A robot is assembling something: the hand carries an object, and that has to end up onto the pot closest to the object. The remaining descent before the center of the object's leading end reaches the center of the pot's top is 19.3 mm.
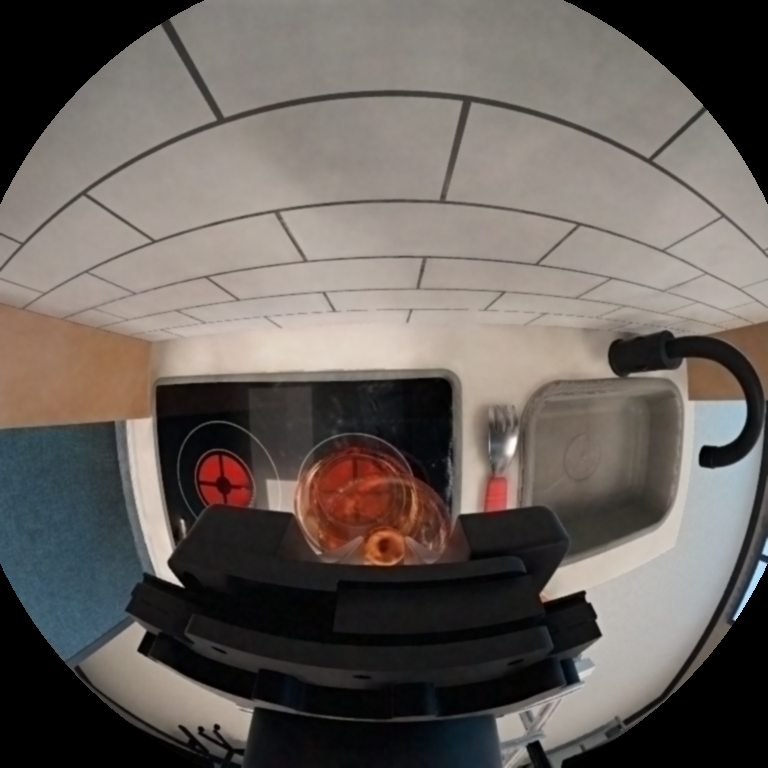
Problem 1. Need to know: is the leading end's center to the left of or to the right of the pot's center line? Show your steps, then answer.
Leading end at [384, 535], pot at [357, 510]
Gap along the axis ≈ 19.3 mm
Pushed straight on, it lands at [384, 523]
Its miss has a component of 28.9 px right
Scale that way ≈ 1.48 px/mm
Offset = 28.9 / 1.48 = 19.5 mm
Answer: right
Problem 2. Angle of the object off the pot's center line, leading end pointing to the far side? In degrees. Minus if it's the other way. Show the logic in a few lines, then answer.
If it were straight, the object would be seen about 27° from end-on
It's seen about 16° from end-on
Its rear end leans 27 - 16 = 11° to the near side, so its leading end points to the far side
Answer: 11
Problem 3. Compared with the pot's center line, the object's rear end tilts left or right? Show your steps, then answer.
Leading end at [384, 535]
20 mm back along its center line: [384, 545]
If it were straight, that would be at [384, 551]
The difference has a component of 1.5 px left
At about 1.8 px/mm, that's 1.5 / 1.8 = 0.8 mm
Its rear end leans asin(0.8 / 20) = 2° that way, so its leading end points right
Answer: left
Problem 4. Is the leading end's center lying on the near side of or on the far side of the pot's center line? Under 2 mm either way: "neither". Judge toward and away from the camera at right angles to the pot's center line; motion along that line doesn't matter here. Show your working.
Leading end at [384, 535], pot at [357, 510]
Gap along the axis ≈ 19.3 mm
Pushed straight on, it lands at [384, 523]
Its miss has a component of 9.8 px to the far side
Scale that way ≈ 1.31 px/mm
Offset = 9.8 / 1.31 = 7.5 mm
Answer: far side
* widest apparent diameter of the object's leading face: 133 px
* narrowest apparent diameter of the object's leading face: 122 px
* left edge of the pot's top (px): [296, 500]
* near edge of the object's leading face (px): [392, 471]
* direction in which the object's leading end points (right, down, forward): [0.02, 0.24, 0.97]
